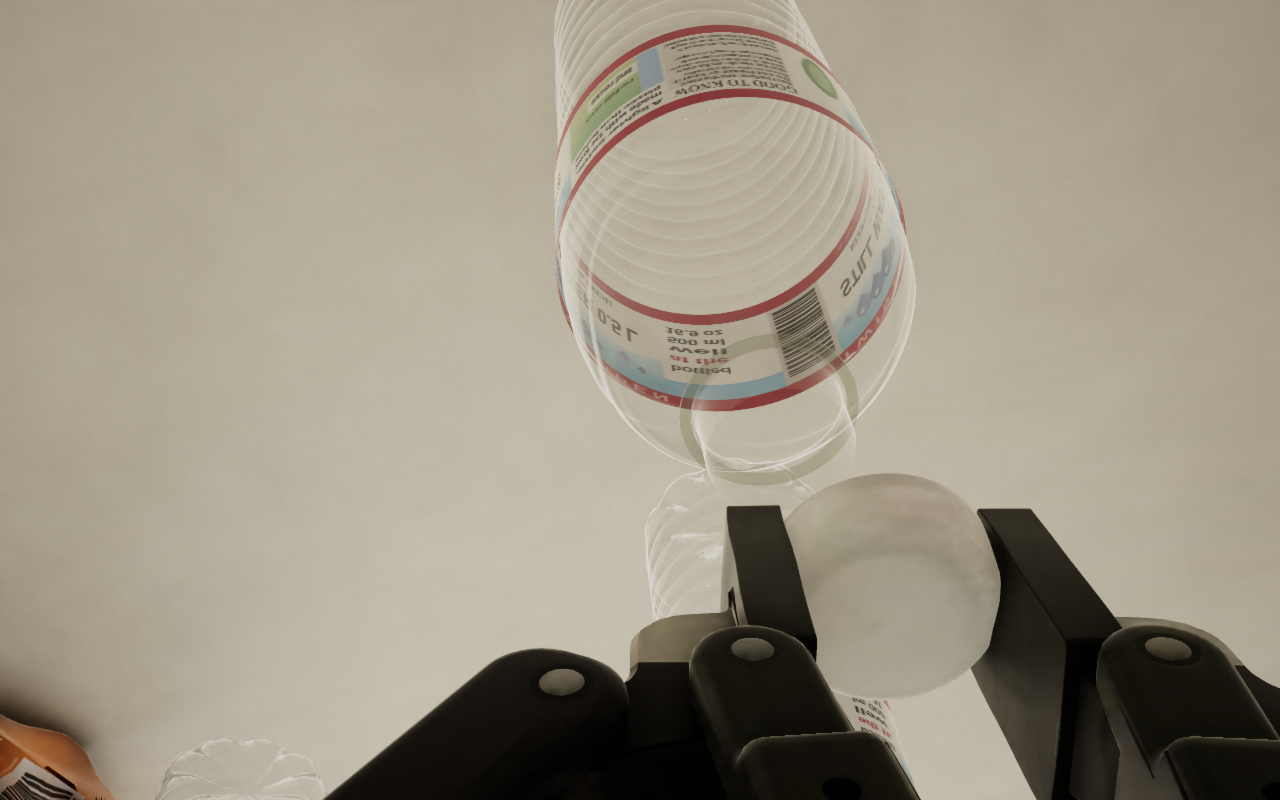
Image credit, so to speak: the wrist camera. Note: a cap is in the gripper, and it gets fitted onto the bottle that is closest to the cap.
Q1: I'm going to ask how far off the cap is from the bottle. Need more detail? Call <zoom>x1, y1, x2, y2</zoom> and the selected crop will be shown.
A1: <zoom>520, 290, 1010, 780</zoom>
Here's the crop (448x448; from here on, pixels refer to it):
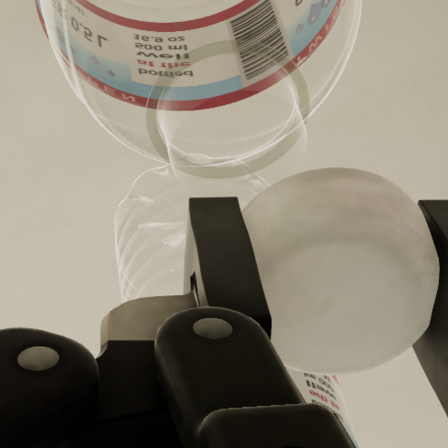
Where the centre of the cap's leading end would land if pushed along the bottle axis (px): (284, 134)
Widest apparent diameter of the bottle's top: 140 px
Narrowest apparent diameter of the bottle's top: 110 px

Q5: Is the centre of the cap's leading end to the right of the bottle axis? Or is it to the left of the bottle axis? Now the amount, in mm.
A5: 7.7 mm right

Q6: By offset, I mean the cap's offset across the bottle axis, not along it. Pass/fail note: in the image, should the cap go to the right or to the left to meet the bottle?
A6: To the left
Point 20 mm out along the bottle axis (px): (262, 229)
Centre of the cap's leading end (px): (325, 249)
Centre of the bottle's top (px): (238, 148)
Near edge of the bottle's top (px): (219, 94)
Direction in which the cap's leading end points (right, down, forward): [-0.01, -0.51, 0.86]

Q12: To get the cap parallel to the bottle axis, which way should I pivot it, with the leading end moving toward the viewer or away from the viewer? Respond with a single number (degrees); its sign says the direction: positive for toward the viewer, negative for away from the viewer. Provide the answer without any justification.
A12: 5

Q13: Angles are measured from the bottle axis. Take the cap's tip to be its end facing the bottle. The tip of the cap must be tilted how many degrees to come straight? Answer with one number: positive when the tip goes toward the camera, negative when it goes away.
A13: +5°
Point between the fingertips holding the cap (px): (320, 259)
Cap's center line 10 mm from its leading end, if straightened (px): (343, 299)
